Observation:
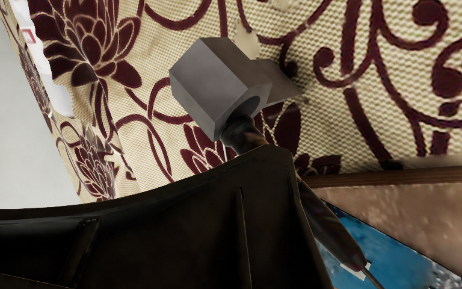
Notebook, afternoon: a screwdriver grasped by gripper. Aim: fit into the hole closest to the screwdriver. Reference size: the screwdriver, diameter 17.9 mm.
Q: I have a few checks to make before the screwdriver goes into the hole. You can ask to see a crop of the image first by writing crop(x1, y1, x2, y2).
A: crop(160, 80, 330, 250)
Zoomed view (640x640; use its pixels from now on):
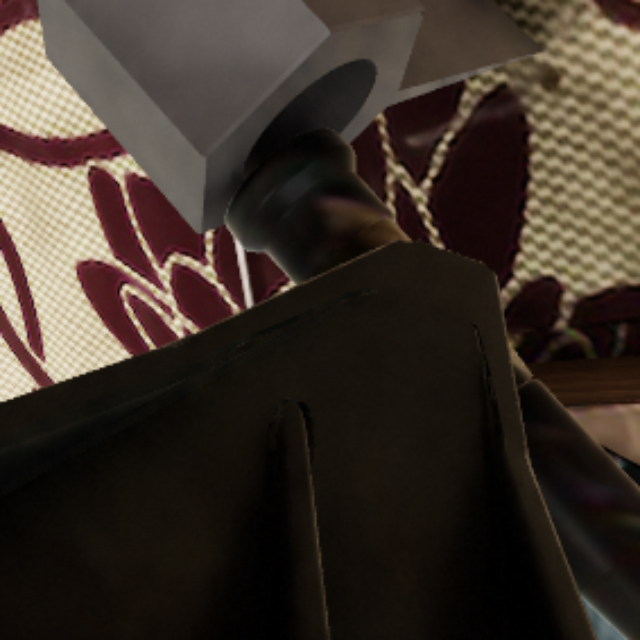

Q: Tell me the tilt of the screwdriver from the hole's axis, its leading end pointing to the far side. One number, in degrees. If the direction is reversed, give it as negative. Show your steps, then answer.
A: If it were straight, the screwdriver would be seen about 72° from end-on
It's seen about 72° from end-on
Its rear end leans 72 - 72 = 0°
Final answer: 0

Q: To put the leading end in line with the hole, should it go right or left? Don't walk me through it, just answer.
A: Right

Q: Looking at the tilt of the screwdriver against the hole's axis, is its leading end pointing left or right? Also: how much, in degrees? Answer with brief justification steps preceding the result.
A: Leading end at [278, 177]
50 mm back along its center line: [567, 495]
If it were straight, that would be at [566, 496]
The difference has a component of 1.0 px right
At about 9.07 px/mm, that's 1.0 / 9.07 = 0.1 mm
Its rear end leans asin(0.1 / 50) = 0° that way
Final answer: 0 deg
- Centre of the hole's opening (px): [310, 125]
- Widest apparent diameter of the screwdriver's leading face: 145 px
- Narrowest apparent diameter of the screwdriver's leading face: 46 px
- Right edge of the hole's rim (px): [375, 64]
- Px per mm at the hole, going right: 8.2
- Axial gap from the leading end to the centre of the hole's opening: 2.2 mm
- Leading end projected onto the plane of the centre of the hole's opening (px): [267, 164]
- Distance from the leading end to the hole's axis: 7.2 mm
